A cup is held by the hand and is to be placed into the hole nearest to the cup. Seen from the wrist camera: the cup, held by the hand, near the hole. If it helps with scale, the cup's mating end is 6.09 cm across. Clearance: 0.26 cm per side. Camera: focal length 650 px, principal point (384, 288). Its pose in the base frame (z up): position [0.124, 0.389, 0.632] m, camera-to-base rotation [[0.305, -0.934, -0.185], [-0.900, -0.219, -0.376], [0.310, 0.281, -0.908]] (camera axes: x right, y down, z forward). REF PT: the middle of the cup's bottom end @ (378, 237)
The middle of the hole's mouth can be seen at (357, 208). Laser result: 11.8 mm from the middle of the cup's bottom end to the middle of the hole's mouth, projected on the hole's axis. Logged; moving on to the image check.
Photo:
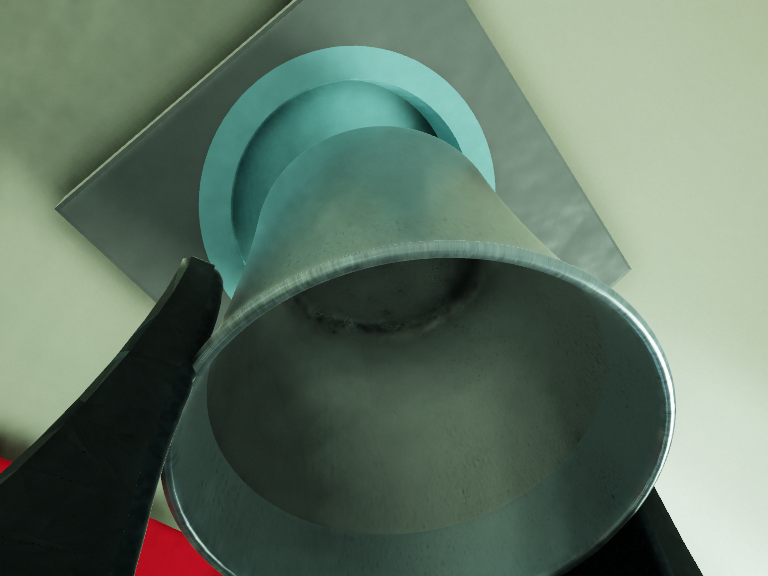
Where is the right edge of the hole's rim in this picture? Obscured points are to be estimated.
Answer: (470, 202)
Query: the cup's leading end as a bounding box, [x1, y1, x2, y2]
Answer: [264, 126, 489, 330]
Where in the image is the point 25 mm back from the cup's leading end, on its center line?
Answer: (388, 288)
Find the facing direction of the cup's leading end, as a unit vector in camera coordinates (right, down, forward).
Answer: [-0.10, -0.52, 0.85]
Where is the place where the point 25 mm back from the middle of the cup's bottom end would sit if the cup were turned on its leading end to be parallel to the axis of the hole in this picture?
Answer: (412, 261)
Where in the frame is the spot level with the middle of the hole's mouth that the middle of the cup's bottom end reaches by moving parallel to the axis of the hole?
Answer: (365, 228)
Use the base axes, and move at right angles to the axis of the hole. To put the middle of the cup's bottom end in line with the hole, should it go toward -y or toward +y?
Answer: +y
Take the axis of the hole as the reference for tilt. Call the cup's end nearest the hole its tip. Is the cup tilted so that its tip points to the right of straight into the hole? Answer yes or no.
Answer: yes
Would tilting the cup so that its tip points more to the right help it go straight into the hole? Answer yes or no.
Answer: no
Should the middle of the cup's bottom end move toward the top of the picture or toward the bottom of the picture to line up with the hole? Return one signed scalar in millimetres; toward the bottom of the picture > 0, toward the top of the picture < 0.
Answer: -5.4
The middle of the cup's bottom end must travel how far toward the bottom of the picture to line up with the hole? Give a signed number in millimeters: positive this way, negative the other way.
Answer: -5.4
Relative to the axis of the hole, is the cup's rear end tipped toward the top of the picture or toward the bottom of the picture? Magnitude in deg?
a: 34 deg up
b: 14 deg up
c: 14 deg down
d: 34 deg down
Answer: c
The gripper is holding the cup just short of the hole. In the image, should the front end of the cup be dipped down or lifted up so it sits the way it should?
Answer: down
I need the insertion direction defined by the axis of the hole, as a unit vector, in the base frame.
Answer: [0.00, 0.00, -1.00]
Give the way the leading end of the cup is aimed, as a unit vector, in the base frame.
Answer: [0.30, -0.12, -0.95]
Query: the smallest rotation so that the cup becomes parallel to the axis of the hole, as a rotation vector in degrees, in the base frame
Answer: [7, 17, 0]
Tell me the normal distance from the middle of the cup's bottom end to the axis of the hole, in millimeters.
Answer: 5.8
